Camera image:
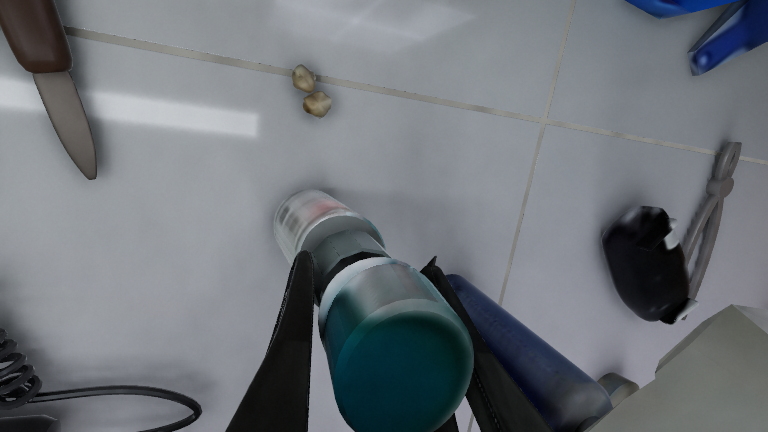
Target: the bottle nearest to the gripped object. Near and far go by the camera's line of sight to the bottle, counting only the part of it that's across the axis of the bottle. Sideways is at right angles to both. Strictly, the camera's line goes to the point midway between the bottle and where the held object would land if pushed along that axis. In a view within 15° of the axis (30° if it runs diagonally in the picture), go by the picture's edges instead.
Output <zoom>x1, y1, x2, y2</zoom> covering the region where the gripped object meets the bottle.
<zoom>280, 160, 520, 400</zoom>
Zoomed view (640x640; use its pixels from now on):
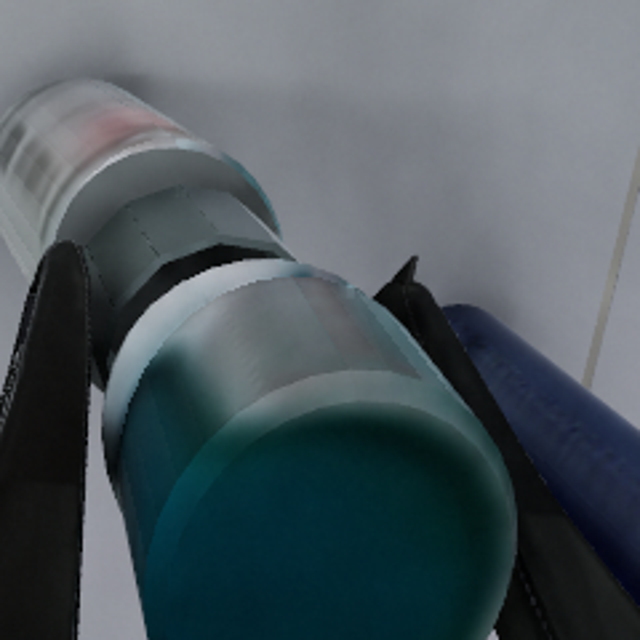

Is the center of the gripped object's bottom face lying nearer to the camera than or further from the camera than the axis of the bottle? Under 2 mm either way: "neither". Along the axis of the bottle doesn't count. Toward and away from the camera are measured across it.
neither

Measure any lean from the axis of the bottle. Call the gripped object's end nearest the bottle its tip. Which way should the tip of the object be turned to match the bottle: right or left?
Left

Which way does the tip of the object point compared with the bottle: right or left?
Right
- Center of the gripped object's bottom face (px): (262, 438)
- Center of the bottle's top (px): (218, 347)
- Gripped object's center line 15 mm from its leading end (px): (294, 530)
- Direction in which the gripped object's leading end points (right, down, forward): [-0.22, -0.30, 0.93]
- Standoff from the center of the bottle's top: 19 mm
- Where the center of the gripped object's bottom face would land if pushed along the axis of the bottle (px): (212, 354)
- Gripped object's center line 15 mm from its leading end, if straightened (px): (313, 524)
